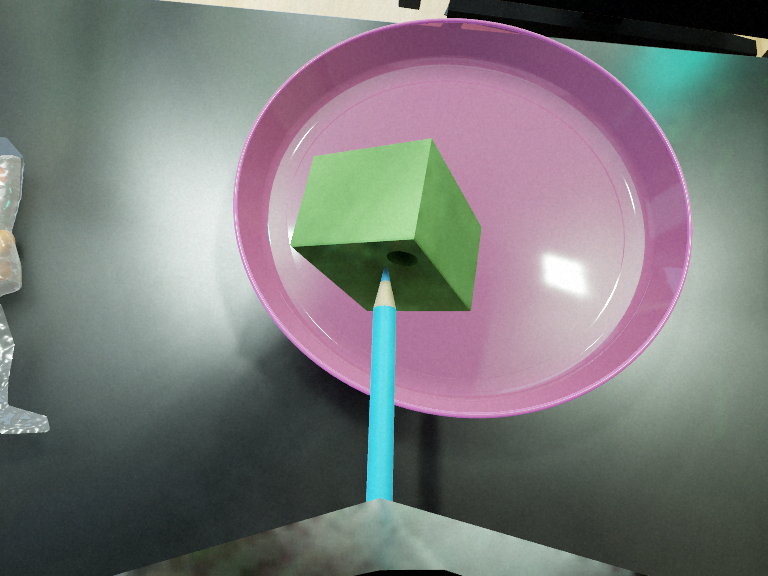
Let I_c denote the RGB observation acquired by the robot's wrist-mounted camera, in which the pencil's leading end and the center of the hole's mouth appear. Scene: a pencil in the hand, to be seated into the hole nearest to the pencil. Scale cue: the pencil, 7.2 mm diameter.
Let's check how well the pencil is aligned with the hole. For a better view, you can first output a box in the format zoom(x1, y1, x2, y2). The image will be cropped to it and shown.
zoom(330, 230, 440, 340)
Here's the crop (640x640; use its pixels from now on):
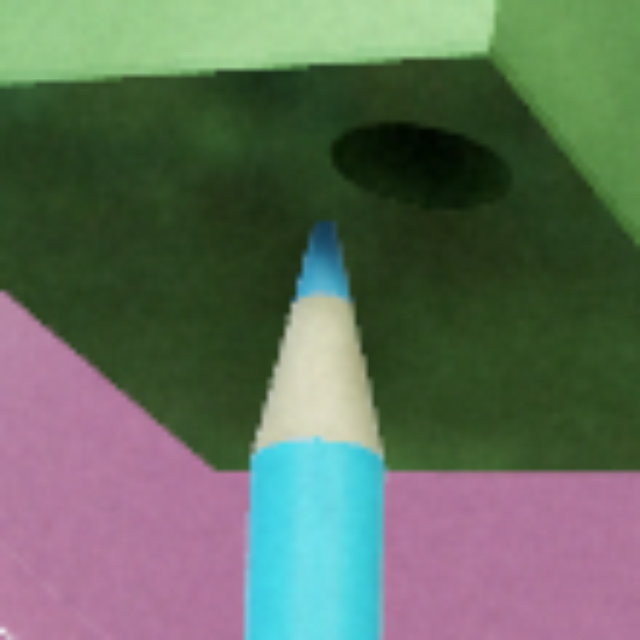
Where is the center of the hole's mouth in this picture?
x=421, y=167
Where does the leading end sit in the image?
x=324, y=220
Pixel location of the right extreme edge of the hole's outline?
x=512, y=184
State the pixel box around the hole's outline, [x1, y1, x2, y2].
[329, 123, 513, 209]
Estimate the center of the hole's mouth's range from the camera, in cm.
17.6 cm
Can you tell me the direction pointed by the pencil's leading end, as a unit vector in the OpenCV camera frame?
[0.03, -0.92, 0.40]
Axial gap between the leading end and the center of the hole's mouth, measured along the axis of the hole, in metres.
0.0021 m
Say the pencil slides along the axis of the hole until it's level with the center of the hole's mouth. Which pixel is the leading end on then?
x=331, y=186
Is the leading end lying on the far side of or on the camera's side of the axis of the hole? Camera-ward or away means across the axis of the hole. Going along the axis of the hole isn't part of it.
Far side
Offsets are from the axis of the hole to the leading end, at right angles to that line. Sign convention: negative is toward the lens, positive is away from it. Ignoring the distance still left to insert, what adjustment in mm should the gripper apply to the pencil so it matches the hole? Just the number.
-4.6
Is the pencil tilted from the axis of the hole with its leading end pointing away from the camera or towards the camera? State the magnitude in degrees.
1° away
